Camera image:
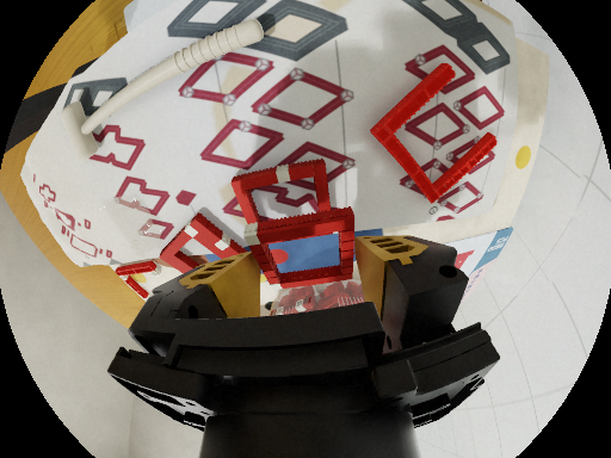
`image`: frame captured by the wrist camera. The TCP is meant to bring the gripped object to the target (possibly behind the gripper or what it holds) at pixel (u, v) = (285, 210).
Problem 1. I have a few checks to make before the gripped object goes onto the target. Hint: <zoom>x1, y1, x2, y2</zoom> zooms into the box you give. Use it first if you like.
<zoom>180, 130, 430, 380</zoom>
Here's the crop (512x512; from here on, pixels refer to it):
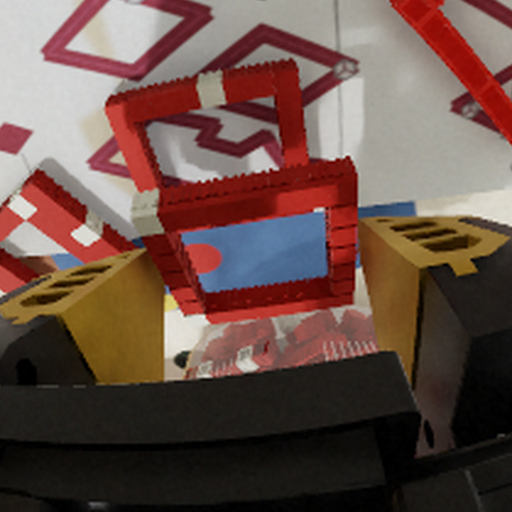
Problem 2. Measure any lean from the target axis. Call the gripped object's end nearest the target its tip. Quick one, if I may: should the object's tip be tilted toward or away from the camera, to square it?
Away
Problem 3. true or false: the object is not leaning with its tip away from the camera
true
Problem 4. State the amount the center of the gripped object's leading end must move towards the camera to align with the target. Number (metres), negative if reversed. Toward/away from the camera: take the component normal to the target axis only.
0.014
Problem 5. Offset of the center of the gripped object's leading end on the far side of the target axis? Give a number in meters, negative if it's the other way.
0.014
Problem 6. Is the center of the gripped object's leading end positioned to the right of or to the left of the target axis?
right
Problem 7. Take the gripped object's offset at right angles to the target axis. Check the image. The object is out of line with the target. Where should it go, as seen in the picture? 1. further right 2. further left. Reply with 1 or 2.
2
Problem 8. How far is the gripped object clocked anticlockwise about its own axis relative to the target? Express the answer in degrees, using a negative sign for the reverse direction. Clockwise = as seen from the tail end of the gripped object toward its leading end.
-1
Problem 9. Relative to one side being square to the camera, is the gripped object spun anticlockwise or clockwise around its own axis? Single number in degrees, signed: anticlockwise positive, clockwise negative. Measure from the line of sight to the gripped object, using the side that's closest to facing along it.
6
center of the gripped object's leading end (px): x=256, y=246
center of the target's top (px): x=216, y=164
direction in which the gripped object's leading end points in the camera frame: [-0.05, -0.71, 0.71]
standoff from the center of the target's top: 0.022 m
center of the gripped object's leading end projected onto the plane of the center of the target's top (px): x=253, y=198
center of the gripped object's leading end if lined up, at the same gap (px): x=215, y=212
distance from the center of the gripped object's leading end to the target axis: 0.018 m
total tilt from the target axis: 3°
